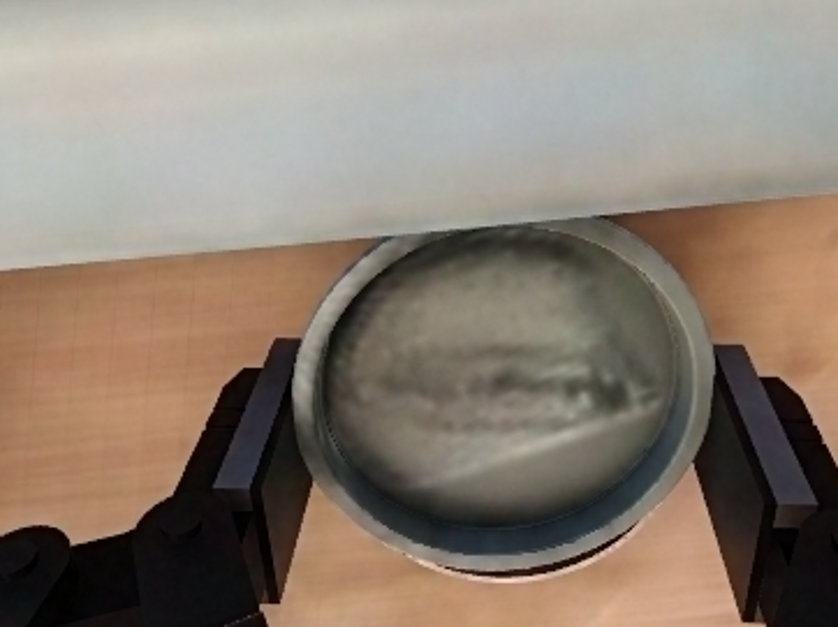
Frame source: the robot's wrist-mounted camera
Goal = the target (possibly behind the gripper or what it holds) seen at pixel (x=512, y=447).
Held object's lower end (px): (499, 374)
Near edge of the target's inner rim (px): (485, 300)
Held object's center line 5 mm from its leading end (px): (502, 392)
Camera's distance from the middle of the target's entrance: 15.5 cm
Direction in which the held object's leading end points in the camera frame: [-0.04, -0.34, 0.94]
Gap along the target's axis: 7.8 mm
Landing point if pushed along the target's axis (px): (494, 351)
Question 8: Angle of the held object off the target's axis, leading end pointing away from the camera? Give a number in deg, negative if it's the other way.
-1
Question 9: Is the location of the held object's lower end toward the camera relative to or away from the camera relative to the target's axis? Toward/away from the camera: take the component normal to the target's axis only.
Toward
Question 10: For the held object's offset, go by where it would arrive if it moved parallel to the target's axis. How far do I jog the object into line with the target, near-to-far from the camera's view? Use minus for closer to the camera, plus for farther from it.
+20.1 mm
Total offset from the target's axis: 20.1 mm
